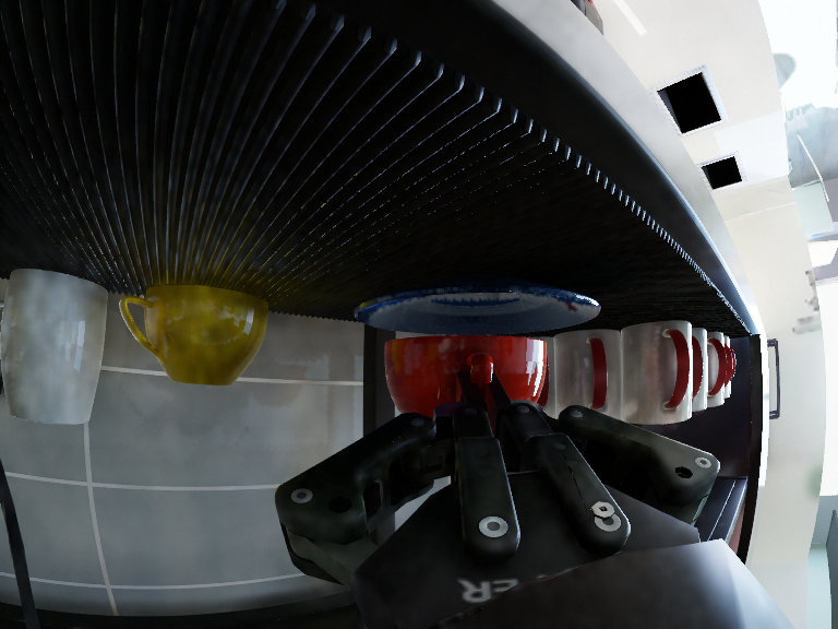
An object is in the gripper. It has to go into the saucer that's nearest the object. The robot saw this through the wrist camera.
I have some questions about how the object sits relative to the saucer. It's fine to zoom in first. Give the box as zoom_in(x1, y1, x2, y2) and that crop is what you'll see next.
zoom_in(260, 60, 700, 500)
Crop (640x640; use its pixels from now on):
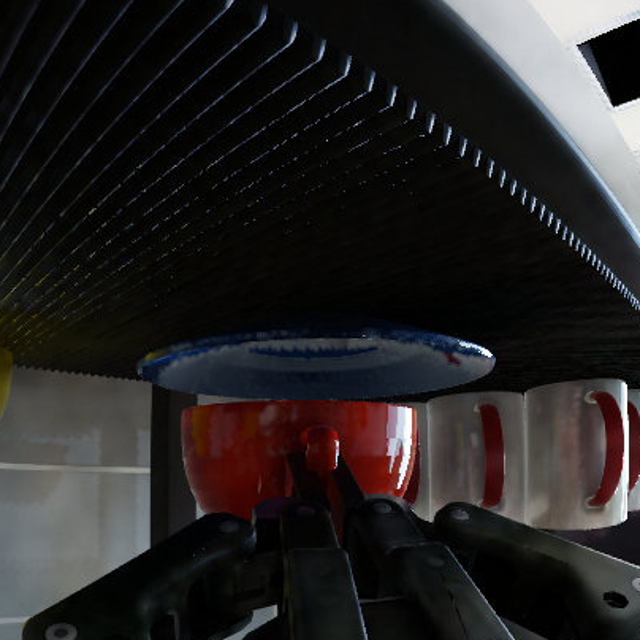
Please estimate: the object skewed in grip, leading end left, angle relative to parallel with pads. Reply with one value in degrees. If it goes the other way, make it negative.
-1
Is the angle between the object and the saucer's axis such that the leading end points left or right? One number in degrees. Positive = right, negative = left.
+1
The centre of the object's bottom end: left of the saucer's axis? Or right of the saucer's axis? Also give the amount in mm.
left, 5 mm
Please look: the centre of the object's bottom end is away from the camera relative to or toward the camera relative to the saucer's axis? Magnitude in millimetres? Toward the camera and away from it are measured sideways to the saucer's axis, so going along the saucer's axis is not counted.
Unclear from this view: probably between 4 mm toward and 13 mm away. I'd look again from closer, or from another side.
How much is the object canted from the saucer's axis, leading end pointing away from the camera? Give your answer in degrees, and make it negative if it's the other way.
0
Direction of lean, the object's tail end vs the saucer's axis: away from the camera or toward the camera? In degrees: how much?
0 deg
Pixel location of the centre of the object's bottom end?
(299, 412)
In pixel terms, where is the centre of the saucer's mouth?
(311, 375)
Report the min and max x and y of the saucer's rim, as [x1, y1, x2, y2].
[145, 339, 477, 396]
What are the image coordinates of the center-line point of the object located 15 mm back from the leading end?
(299, 449)
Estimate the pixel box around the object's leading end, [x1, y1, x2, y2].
[182, 398, 416, 421]
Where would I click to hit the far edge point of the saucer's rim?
(310, 396)
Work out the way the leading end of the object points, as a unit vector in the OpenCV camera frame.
[0.01, -0.99, 0.17]
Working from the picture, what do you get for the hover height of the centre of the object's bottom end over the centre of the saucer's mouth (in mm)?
14 mm
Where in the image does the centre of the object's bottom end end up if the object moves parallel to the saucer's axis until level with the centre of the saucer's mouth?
(298, 376)
